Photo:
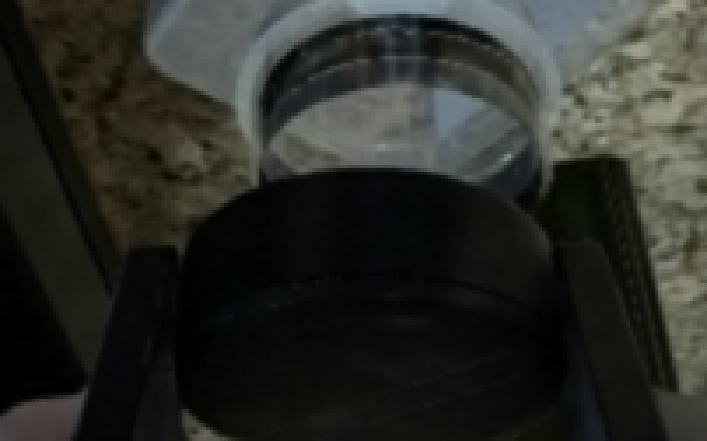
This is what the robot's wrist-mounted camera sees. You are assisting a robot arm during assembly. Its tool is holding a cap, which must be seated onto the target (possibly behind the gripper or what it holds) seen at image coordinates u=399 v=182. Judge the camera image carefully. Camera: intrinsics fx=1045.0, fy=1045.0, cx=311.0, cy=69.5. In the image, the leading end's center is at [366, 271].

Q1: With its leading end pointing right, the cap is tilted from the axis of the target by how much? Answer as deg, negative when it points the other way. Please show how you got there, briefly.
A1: Leading end at [366, 271]
10 mm back along its center line: [367, 332]
If it were straight, that would be at [366, 330]
The difference has a component of 0.7 px right
At about 6.99 px/mm, that's 0.7 / 6.99 = 0.1 mm
Its rear end leans asin(0.1 / 10) = 1° that way, so its leading end points left
Answer: -1
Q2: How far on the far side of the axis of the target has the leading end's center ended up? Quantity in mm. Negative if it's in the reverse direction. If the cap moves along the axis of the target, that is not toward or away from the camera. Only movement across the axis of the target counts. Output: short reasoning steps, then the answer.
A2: Leading end at [366, 271], target at [399, 182]
Gap along the axis ≈ 17.5 mm
Pushed straight on, it lands at [365, 178]
Its miss has a component of 4.3 px towards the camera
Scale that way ≈ 3.85 px/mm
Offset = 4.3 / 3.85 = 1.1 mm
Answer: -1.1
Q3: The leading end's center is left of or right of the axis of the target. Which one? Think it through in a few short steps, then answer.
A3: Leading end at [366, 271], target at [399, 182]
Gap along the axis ≈ 17.5 mm
Pushed straight on, it lands at [365, 178]
Its miss has a component of 34.1 px left
Scale that way ≈ 6.21 px/mm
Offset = 34.1 / 6.21 = 5.5 mm
Answer: left
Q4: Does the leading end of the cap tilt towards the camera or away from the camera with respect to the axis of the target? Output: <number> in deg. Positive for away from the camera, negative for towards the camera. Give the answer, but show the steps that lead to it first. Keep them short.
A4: If it were straight, the cap would be seen about 57° from end-on
It's seen about 60° from end-on
Its rear end leans 60 - 57 = 3° away from the camera, so its leading end points towards the camera
Answer: -3
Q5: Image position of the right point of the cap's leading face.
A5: [551, 267]
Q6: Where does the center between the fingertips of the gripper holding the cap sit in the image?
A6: [365, 279]
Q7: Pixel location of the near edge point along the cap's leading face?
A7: [361, 164]
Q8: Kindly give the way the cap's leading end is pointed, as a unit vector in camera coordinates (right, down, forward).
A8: [0.02, -0.76, 0.65]
